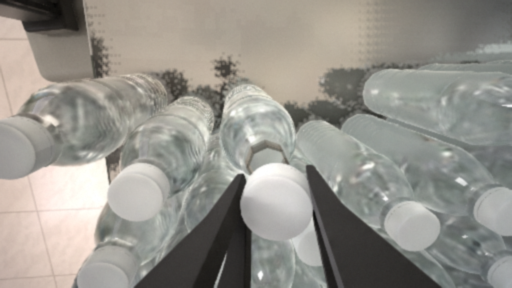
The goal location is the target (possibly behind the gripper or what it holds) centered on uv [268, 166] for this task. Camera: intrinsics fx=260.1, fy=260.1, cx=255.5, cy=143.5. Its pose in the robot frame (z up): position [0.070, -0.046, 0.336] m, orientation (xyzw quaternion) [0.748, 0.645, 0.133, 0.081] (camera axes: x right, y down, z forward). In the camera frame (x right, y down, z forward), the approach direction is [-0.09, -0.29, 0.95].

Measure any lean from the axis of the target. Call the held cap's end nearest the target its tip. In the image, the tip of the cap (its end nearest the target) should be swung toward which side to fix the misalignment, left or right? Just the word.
left
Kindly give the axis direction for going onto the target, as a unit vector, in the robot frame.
[0.00, 0.00, -1.00]
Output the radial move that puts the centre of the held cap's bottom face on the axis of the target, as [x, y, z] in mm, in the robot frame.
[-1.7, 0.0, 0.0]
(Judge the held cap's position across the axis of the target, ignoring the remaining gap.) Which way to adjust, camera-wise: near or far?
Near.
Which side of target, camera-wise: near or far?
Far.
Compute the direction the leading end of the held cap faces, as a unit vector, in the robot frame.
[0.05, 0.22, -0.97]
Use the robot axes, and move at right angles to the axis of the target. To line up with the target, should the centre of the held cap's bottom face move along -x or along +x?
-x
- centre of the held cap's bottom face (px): [277, 193]
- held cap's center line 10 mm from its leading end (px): [276, 205]
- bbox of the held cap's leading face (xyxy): [245, 162, 311, 222]
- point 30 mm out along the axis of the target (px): [278, 192]
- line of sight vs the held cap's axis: 27°
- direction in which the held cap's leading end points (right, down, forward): [0.13, -0.27, 0.95]
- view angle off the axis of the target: 23°
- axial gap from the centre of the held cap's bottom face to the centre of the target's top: 27.7 mm
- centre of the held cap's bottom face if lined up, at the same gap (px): [277, 190]
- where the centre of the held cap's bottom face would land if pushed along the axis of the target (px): [268, 168]
